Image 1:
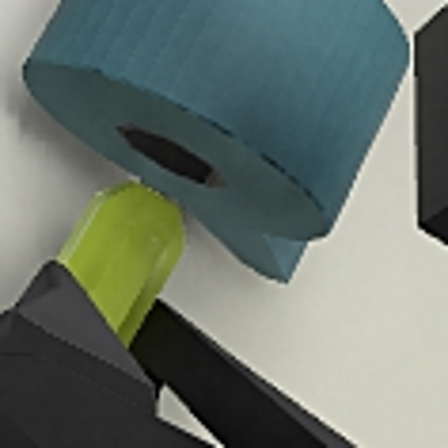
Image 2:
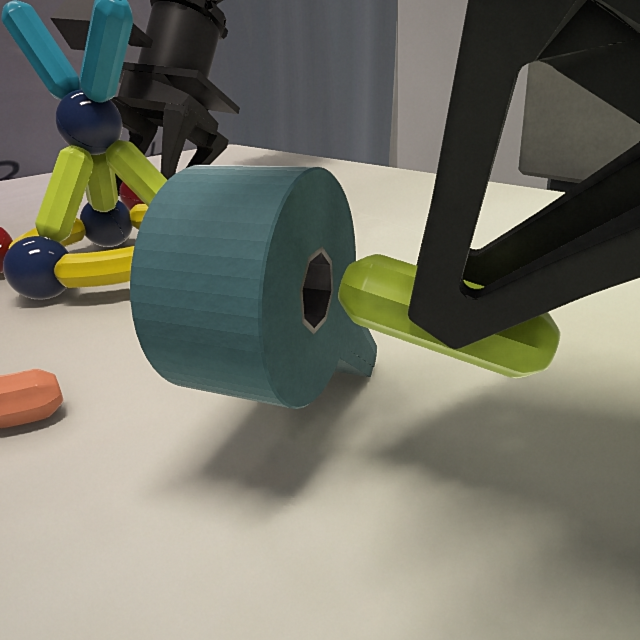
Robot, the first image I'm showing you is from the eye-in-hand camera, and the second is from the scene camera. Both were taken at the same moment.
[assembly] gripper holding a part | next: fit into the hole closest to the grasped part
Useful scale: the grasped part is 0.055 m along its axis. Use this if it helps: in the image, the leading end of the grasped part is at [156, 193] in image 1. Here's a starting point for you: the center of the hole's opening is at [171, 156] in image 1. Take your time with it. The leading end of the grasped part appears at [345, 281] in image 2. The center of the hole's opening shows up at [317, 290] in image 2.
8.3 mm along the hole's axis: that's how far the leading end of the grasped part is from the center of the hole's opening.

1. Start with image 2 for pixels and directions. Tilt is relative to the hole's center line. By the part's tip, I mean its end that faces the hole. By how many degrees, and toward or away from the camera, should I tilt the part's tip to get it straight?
7.7 degrees, away from the camera.
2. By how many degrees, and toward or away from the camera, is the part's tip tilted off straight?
7.7 degrees, toward the camera.
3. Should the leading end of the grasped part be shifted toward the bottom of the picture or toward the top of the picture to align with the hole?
Down
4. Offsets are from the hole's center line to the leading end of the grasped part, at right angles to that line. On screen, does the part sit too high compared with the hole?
Yes
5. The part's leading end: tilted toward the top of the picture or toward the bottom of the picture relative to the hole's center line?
Up
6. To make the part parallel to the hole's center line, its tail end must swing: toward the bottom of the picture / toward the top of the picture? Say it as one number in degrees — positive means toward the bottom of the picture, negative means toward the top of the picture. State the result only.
-12.2
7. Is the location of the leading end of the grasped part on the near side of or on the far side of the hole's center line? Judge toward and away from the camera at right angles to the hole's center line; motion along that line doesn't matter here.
Near side
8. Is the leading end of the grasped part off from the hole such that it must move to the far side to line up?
Yes
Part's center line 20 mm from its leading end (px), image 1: [101, 287]
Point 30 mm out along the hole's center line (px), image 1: [95, 298]
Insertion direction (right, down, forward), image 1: [0.47, -0.85, 0.26]
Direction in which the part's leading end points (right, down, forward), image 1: [0.51, -0.86, 0.01]
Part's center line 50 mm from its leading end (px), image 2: [533, 344]
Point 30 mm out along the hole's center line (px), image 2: [426, 302]
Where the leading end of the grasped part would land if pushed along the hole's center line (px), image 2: [316, 279]
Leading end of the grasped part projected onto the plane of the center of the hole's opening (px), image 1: [176, 154]
